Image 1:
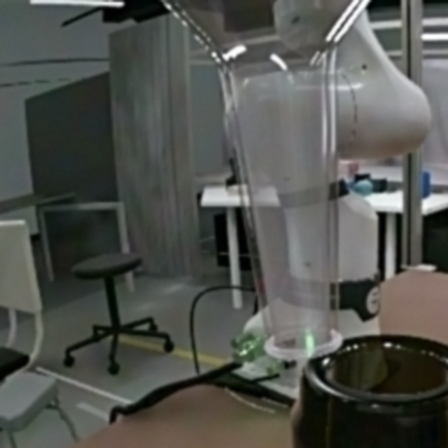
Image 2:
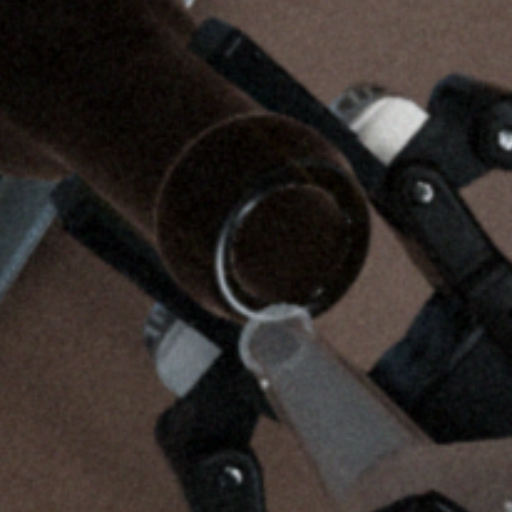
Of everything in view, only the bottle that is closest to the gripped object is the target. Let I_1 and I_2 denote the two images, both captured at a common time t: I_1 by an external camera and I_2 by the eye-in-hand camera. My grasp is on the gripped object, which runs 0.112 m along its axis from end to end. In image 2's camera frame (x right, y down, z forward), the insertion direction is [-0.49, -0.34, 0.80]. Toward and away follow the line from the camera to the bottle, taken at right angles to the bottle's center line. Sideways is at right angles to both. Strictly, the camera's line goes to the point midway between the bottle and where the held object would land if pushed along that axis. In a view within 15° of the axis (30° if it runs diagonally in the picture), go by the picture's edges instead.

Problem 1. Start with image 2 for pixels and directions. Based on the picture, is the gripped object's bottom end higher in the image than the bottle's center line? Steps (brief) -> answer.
Leading end at [275, 337], bottle at [293, 246]
Gap along the axis ≈ 3.6 mm
Pushed straight in, it lands at [265, 327]
Its miss has a component of 77.5 px down in the image
Scale that way ≈ 6.49 px/mm
Offset = 77.5 / 6.49 = 11.9 mm
Answer: No
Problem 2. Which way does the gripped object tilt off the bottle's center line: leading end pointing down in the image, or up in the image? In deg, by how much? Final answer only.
Up, 4 deg
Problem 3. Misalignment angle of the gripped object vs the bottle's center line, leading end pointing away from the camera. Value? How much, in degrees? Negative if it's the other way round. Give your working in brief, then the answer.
If it were straight, the gripped object would be seen about 38° from end-on
It's seen about 37° from end-on
Its tail end leans 38 - 37 = 1° toward the camera, so its leading end points away from the camera
Answer: 1
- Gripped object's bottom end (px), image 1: [303, 347]
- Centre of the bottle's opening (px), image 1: [390, 365]
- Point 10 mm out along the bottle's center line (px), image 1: [391, 306]
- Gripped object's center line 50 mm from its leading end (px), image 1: [274, 21]
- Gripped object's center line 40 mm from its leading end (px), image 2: [386, 483]
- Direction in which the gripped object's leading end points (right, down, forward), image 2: [-0.43, -0.38, 0.82]
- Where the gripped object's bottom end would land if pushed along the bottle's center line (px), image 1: [304, 368]
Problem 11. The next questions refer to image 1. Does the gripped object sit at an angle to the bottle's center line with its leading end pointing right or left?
Right
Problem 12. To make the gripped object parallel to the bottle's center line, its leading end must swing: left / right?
Left
